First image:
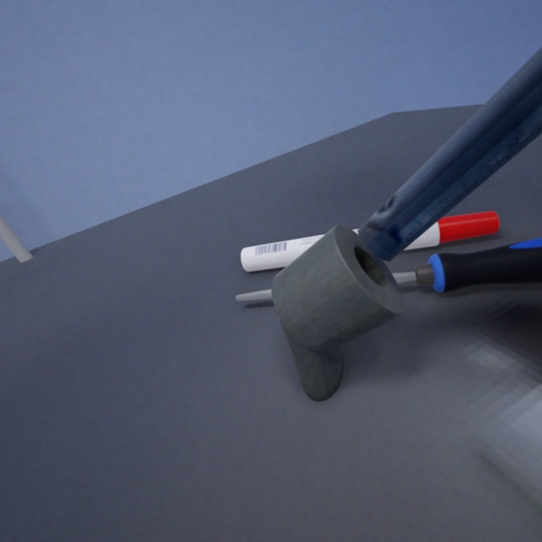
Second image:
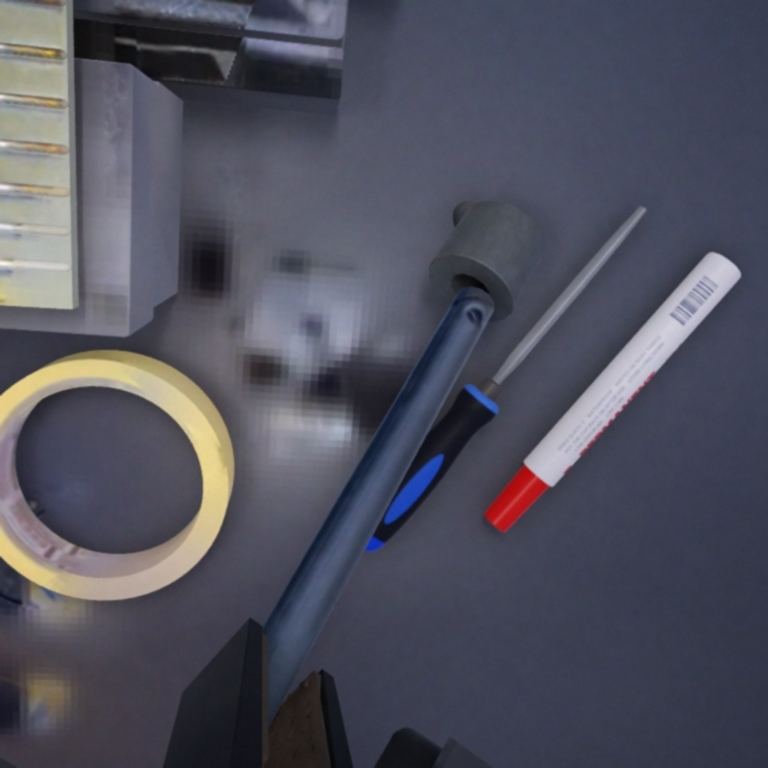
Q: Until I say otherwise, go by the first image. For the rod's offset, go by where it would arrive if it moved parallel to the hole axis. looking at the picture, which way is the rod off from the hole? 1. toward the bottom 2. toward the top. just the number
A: 2
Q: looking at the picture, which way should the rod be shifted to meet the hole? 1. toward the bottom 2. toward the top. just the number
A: 1
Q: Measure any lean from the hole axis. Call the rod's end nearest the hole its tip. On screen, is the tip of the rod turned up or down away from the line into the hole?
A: down
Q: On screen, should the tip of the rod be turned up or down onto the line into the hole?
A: up
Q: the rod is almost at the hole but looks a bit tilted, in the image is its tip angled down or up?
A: its tip is angled down.
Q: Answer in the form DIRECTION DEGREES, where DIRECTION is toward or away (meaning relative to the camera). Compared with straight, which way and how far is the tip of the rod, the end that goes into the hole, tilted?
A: away 4
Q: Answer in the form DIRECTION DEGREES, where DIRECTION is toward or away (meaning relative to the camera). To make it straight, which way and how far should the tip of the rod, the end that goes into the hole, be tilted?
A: toward 4
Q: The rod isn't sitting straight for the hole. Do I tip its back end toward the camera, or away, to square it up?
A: Away
